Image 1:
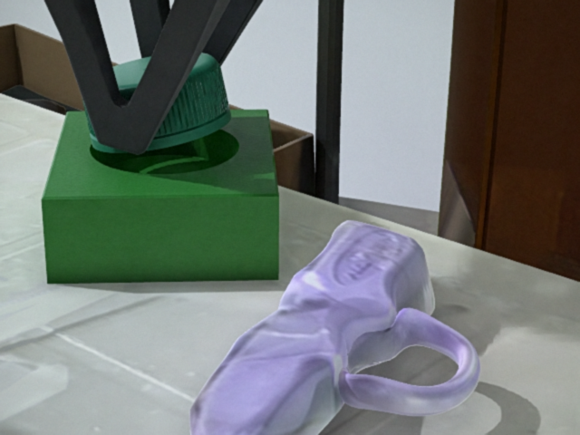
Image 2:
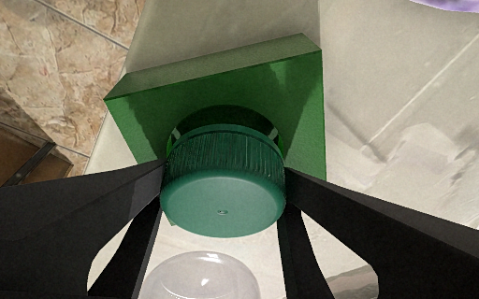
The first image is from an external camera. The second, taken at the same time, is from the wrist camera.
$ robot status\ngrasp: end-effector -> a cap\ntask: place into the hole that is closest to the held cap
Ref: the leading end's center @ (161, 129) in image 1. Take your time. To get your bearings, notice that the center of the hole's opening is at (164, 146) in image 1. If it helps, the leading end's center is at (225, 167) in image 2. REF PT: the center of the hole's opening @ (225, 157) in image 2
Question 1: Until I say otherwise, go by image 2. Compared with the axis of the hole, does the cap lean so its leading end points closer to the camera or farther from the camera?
Closer
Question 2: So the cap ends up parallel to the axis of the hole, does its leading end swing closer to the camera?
No
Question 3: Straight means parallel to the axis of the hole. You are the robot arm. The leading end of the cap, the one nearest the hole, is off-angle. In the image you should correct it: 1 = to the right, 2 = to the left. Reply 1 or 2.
2
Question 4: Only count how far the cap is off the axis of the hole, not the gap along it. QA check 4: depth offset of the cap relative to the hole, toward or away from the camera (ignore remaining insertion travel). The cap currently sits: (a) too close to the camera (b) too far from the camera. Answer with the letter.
b
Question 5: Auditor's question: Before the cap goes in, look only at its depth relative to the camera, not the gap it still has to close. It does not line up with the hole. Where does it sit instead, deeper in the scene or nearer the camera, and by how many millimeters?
Deeper in the scene, 0.7 mm
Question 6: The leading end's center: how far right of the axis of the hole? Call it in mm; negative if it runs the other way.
0.0
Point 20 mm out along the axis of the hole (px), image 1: (162, 83)
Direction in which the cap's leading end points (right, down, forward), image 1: [0.18, 0.93, 0.32]
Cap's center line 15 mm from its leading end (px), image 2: (224, 201)
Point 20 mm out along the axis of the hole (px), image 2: (226, 193)
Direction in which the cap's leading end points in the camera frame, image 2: [0.00, -0.71, 0.70]
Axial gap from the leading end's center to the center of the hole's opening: 5.4 mm
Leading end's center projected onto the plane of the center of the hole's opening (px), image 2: (225, 159)
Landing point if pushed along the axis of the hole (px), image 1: (162, 146)
